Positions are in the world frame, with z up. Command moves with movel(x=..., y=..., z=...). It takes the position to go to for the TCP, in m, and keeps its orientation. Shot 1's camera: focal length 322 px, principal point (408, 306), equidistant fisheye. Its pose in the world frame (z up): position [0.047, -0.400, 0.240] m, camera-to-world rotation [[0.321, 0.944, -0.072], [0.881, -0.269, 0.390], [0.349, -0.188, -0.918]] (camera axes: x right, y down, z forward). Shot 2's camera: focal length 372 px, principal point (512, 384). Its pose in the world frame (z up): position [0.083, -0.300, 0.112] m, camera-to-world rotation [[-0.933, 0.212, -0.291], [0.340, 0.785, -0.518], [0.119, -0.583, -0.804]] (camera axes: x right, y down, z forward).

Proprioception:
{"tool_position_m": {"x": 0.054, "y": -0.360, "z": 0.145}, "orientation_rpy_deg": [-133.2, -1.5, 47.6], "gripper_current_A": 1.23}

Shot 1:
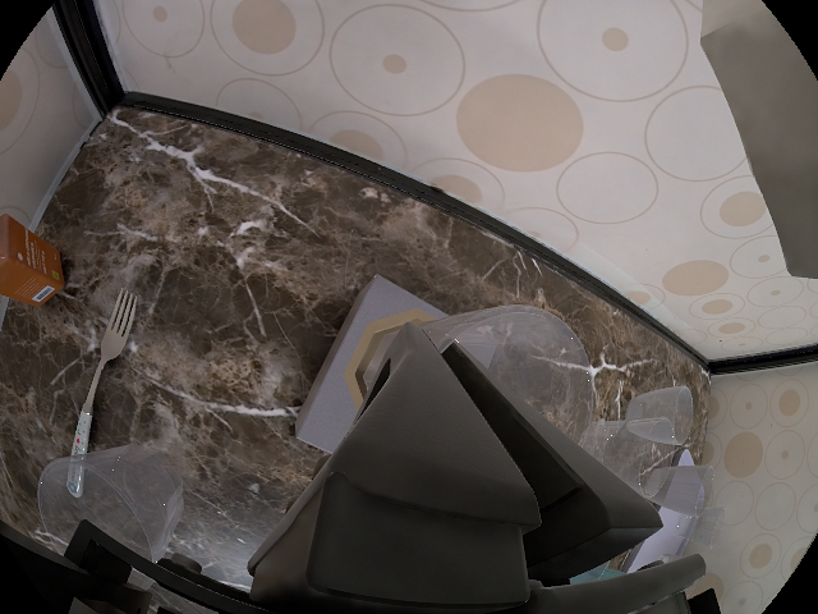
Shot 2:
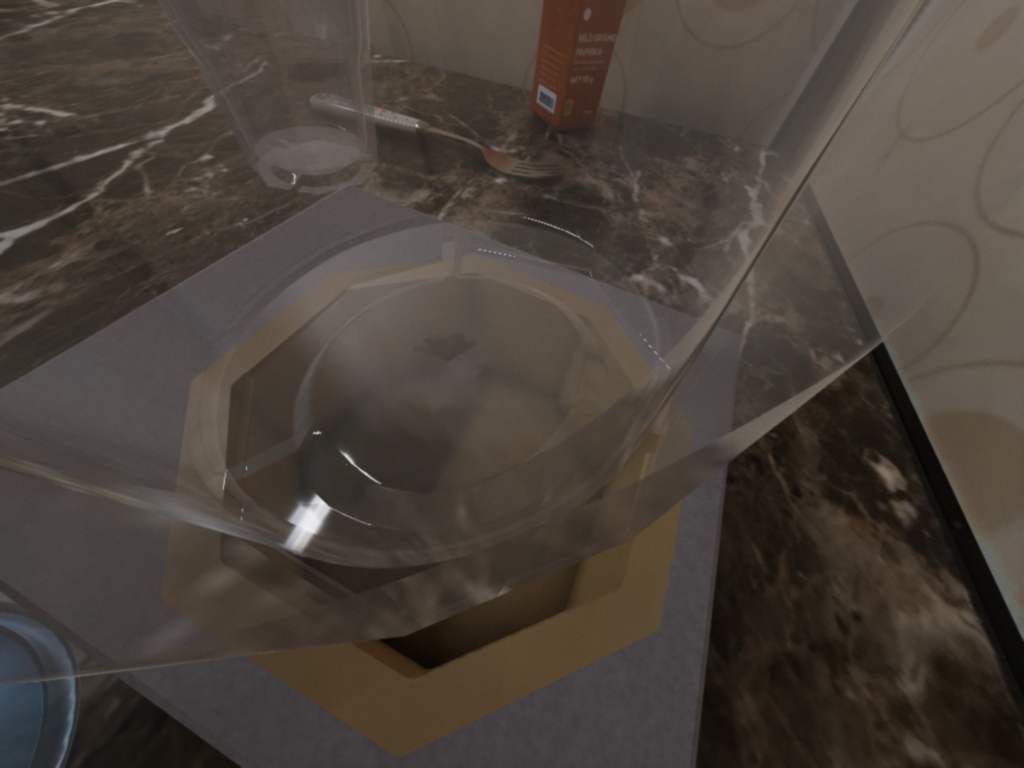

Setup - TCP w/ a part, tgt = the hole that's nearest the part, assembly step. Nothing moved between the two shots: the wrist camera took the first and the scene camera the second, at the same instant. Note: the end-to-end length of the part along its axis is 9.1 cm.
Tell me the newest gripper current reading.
1.23 A

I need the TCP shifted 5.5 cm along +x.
movel(x=0.109, y=-0.360, z=0.145)

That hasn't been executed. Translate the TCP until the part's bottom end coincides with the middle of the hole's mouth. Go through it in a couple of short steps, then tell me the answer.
Now at {"x": 0.054, "y": -0.360, "z": 0.145}
Move by {"x": 0.000, "y": 0.001, "z": -0.009}
x: 0.054 + 0.000 = 0.054
y: -0.360 + 0.001 = -0.359
z: 0.145 - 0.009 = 0.136
Answer: movel(x=0.054, y=-0.359, z=0.136)
